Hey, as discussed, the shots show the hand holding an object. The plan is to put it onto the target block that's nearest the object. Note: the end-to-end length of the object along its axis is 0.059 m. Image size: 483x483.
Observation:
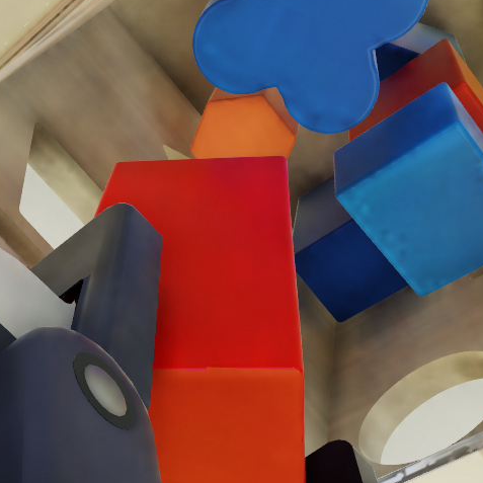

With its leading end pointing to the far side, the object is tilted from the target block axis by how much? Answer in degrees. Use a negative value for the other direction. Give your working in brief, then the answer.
Leading end at [206, 233]
50 mm back along its center line: [177, 416]
If it were straight, that would be at [138, 415]
The difference has a component of 11.2 px to the near side
At about 6.22 px/mm, that's 11.2 / 6.22 = 1.8 mm
Its rear end leans asin(1.8 / 50) = 2° that way, so its leading end points to the far side
Answer: +2
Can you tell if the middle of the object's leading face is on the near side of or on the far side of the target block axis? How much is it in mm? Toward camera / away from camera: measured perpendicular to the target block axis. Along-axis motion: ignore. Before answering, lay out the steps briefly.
Leading end at [206, 233], target block at [241, 145]
Gap along the axis ≈ 67.3 mm
Pushed straight on, it lands at [252, 112]
Its miss has a component of 34.1 px to the near side
Scale that way ≈ 3.79 px/mm
Offset = 34.1 / 3.79 = 9.0 mm
Answer: Near side, 9.0 mm
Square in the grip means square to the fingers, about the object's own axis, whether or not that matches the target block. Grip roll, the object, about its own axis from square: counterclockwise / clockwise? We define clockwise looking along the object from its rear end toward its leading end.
Clockwise
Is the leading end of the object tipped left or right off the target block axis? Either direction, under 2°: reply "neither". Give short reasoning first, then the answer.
Leading end at [206, 233]
50 mm back along its center line: [177, 416]
If it were straight, that would be at [138, 415]
The difference has a component of 37.3 px right
At about 8.18 px/mm, that's 37.3 / 8.18 = 4.6 mm
Its rear end leans asin(4.6 / 50) = 5° that way, so its leading end points left
Answer: Left
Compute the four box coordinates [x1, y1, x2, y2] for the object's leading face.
[114, 152, 292, 304]
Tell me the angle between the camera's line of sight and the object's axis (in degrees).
27°
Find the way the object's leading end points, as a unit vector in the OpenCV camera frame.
[0.09, -0.48, 0.88]
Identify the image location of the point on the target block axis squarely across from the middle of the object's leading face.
[193, 275]
